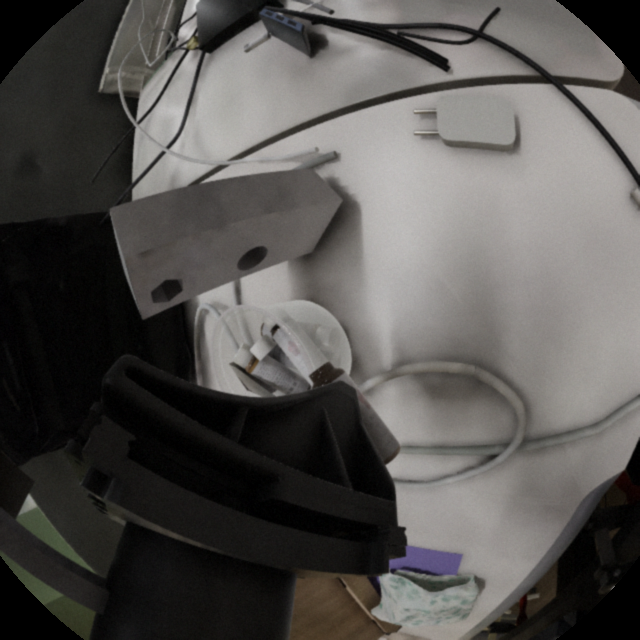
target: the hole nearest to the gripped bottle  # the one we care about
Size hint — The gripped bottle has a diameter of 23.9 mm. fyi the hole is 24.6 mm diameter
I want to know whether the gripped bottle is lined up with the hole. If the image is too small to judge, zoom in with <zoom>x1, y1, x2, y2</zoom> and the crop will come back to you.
<zoom>140, 170, 490, 520</zoom>
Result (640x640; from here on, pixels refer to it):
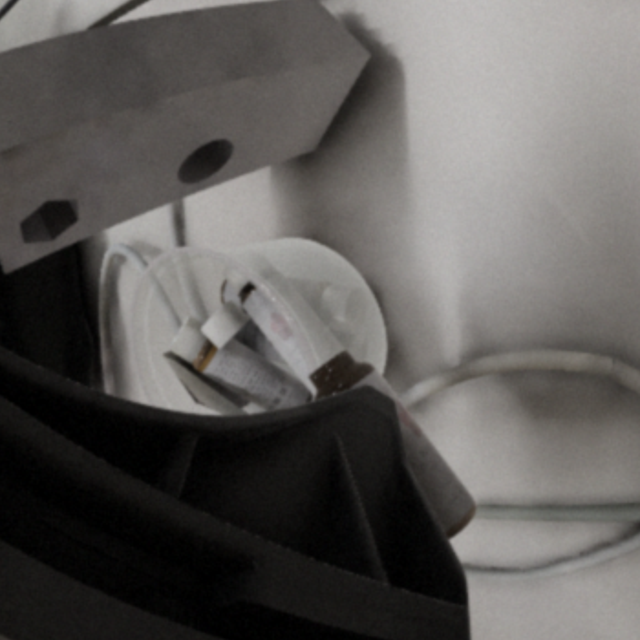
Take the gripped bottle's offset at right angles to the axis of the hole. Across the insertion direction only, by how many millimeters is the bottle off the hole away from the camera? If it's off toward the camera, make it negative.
-5.9 mm
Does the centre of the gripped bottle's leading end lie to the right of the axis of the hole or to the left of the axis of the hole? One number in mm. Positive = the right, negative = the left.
-5.5
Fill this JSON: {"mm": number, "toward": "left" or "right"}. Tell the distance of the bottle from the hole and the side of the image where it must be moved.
{"mm": 5.5, "toward": "right"}
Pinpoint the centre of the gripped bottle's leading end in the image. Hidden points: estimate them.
(327, 363)
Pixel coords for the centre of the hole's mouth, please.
(205, 162)
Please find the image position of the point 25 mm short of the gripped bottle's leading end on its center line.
(372, 424)
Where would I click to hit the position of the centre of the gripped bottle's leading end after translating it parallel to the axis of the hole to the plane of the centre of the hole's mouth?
(189, 164)
